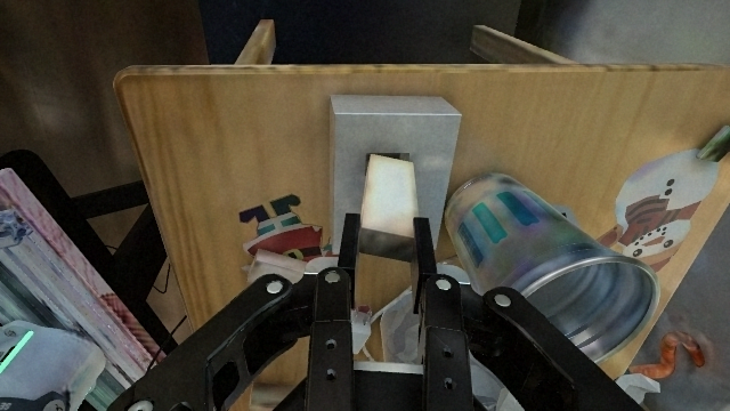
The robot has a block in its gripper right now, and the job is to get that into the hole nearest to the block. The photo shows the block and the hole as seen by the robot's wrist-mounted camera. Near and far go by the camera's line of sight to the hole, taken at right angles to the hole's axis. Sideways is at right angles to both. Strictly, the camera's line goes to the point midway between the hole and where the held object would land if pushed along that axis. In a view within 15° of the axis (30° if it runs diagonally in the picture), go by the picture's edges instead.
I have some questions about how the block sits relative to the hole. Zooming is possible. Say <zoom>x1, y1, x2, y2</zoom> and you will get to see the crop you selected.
<zoom>330, 120, 480, 270</zoom>
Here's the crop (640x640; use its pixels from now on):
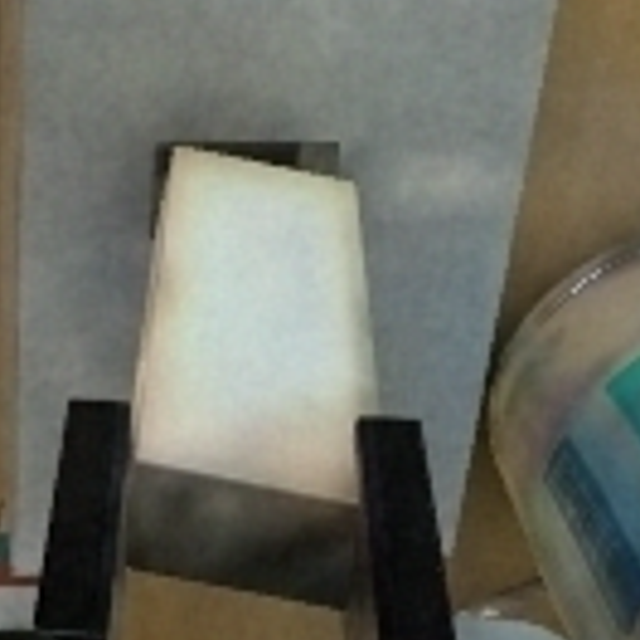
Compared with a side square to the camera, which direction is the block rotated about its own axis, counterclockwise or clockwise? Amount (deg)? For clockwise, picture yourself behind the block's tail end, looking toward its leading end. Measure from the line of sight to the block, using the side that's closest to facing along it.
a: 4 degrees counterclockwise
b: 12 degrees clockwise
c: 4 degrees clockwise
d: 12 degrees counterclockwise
b
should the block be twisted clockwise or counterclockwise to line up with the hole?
counterclockwise
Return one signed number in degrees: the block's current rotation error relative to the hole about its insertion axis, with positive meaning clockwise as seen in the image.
8
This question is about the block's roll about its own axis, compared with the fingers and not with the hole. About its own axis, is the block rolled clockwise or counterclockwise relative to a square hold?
clockwise
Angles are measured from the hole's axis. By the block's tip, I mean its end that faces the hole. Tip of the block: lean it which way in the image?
Left
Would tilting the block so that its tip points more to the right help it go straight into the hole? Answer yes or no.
no
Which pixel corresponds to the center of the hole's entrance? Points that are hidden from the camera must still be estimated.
(244, 190)
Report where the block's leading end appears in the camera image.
(254, 207)
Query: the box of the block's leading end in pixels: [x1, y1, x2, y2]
[155, 143, 357, 269]
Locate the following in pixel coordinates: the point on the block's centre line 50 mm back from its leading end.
(250, 401)
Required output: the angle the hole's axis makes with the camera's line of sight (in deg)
27 degrees
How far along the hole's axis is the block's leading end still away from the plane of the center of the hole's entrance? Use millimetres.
5.5 mm
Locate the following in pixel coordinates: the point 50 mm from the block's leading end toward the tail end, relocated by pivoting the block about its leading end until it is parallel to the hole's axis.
(341, 394)
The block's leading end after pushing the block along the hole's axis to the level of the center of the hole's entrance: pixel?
(247, 191)
